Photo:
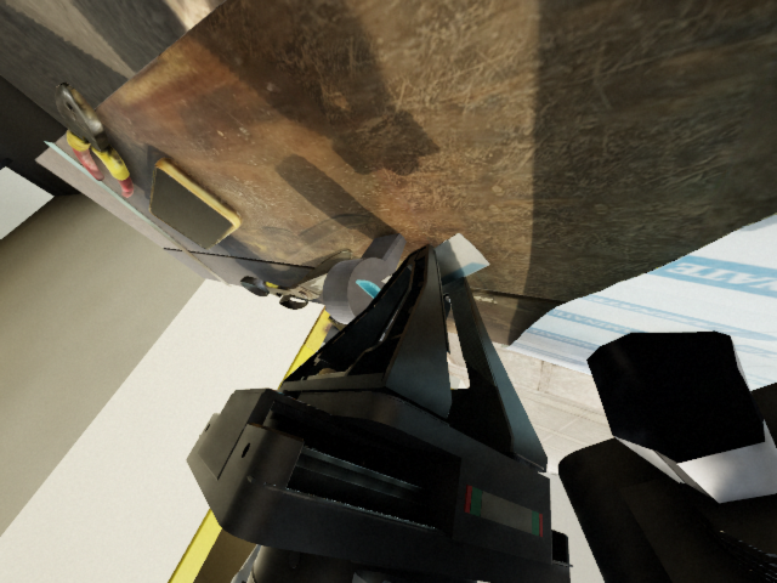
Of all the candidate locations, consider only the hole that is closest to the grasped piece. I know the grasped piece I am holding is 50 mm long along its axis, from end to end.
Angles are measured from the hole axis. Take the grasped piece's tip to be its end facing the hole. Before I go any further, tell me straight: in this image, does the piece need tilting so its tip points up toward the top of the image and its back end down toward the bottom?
Yes
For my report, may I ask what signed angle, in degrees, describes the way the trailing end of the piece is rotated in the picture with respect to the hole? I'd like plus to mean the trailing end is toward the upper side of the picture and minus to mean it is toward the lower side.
+21°
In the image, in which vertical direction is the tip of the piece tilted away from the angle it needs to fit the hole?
Down
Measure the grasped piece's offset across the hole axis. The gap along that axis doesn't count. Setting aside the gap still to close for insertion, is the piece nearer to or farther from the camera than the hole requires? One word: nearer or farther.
nearer
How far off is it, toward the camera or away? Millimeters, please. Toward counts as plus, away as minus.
+9 mm
